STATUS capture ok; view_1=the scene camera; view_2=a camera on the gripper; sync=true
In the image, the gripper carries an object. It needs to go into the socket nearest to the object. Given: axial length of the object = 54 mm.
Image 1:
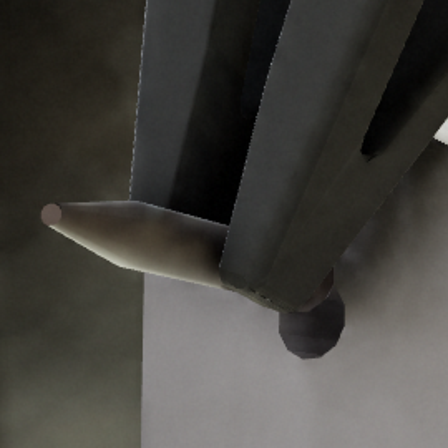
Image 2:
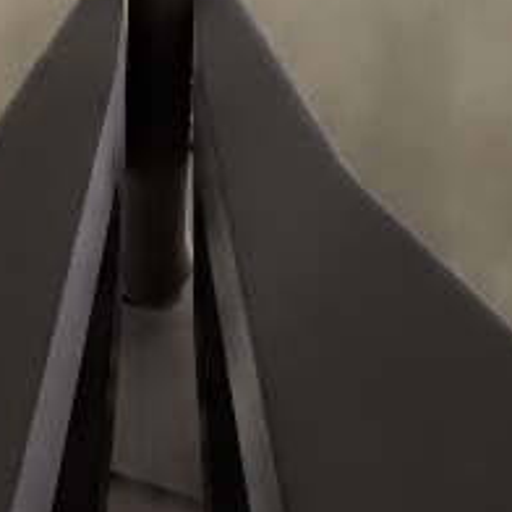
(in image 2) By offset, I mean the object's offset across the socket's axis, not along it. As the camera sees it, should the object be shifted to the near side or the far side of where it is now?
the far side
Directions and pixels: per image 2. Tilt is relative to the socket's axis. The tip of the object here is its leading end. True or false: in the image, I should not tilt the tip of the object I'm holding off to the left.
False
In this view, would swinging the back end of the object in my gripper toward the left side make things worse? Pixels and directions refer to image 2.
Yes
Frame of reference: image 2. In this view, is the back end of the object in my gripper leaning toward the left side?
Yes
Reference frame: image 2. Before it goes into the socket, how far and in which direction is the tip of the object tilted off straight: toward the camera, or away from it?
7° away from the camera
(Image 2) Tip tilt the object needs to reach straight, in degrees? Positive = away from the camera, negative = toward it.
-7°
